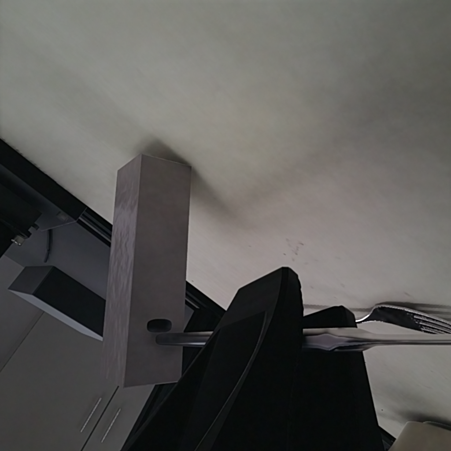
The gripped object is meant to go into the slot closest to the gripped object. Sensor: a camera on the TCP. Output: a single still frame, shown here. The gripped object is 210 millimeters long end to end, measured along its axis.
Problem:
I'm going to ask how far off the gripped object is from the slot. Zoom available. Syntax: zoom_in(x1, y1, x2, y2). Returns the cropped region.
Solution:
zoom_in(130, 300, 230, 400)
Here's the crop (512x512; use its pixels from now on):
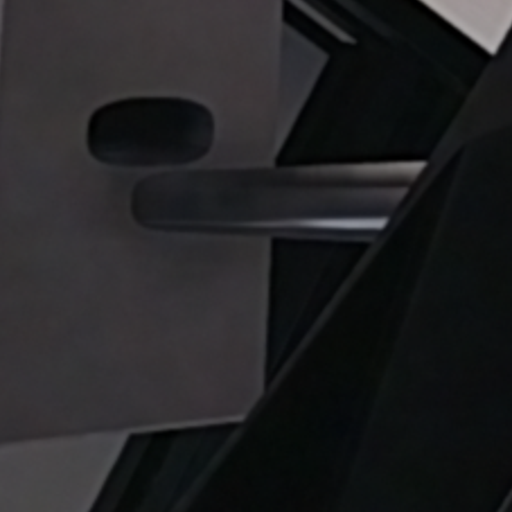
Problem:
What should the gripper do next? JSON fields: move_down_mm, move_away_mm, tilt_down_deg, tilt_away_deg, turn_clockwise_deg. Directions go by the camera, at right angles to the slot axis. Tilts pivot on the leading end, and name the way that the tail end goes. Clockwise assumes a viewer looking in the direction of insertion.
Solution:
{"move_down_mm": -5.2, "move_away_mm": -2.0, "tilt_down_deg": 5, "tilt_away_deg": 8, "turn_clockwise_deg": 0}
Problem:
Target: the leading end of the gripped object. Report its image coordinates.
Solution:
[177, 200]
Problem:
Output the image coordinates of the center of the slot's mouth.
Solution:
[151, 131]
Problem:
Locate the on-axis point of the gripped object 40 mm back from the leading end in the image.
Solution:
[368, 198]
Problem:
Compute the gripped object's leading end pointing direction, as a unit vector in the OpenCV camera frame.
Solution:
[-0.47, 0.26, 0.84]
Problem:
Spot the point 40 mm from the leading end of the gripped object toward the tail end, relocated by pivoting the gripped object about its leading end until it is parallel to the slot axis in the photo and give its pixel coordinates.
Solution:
[431, 260]
